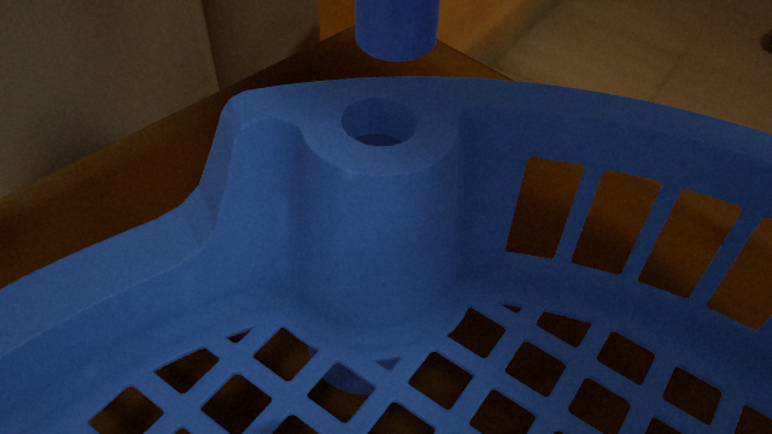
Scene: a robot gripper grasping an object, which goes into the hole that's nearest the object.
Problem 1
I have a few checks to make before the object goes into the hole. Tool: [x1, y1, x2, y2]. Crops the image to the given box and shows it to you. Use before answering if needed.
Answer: [270, 0, 510, 240]
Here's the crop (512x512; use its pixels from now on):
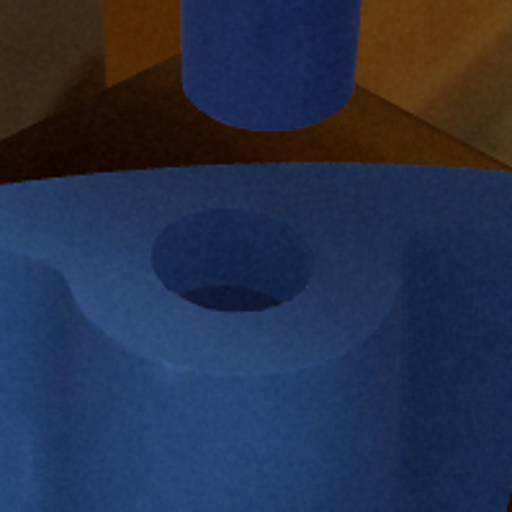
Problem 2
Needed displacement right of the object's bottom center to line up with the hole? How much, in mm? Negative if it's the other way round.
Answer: -2.5
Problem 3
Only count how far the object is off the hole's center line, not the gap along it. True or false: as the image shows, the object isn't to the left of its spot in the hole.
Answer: True
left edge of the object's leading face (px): (182, 88)
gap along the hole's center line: 21.3 mm
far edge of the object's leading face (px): (271, 49)
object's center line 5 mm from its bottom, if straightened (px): (271, 48)
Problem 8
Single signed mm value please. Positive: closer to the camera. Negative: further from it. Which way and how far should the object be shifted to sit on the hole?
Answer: 1.3
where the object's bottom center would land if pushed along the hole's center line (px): (255, 252)
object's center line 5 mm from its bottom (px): (269, 47)
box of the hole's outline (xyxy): [152, 208, 313, 311]
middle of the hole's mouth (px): (233, 257)
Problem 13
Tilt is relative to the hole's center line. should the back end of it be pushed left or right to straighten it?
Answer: right
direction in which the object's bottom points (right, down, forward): [-0.02, 0.71, 0.70]
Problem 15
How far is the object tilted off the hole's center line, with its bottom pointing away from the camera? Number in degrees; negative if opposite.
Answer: -3
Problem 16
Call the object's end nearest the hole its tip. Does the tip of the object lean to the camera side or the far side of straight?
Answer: It leans to the camera side, by 3°.
